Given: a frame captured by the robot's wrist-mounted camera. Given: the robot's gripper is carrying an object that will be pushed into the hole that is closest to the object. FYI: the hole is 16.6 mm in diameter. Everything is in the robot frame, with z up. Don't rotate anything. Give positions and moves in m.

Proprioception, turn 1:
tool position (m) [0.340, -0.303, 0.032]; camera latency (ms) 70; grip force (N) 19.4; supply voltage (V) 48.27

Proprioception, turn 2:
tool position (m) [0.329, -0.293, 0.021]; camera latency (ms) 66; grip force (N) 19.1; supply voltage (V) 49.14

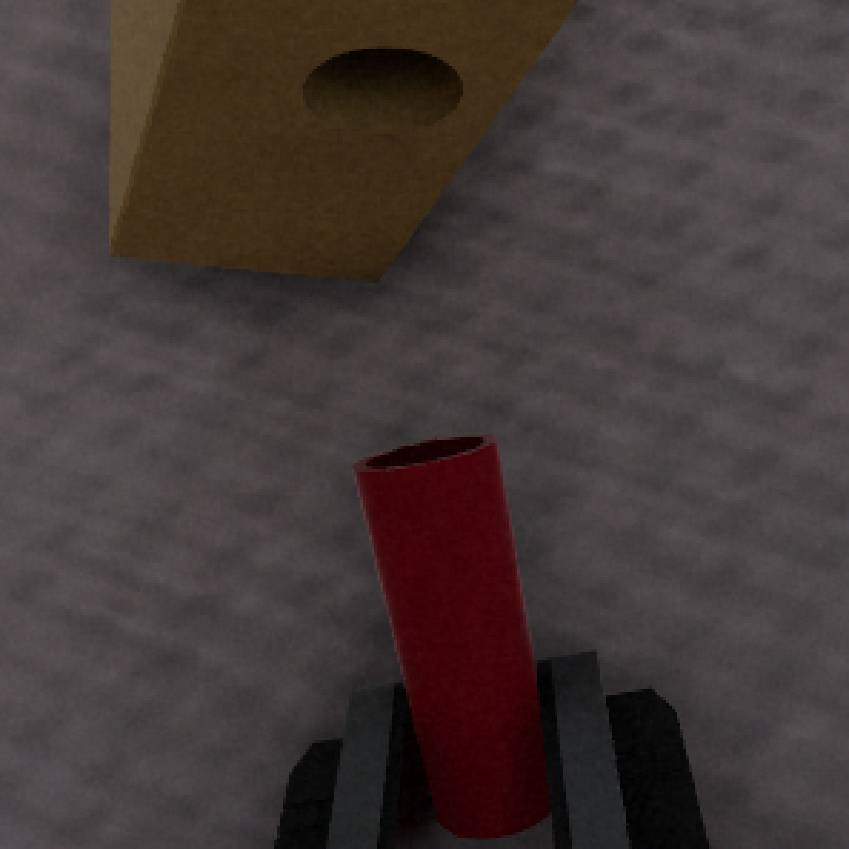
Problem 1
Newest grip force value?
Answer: 19.1 N
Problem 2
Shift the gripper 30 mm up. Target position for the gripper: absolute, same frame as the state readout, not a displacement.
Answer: [0.329, -0.293, 0.051]
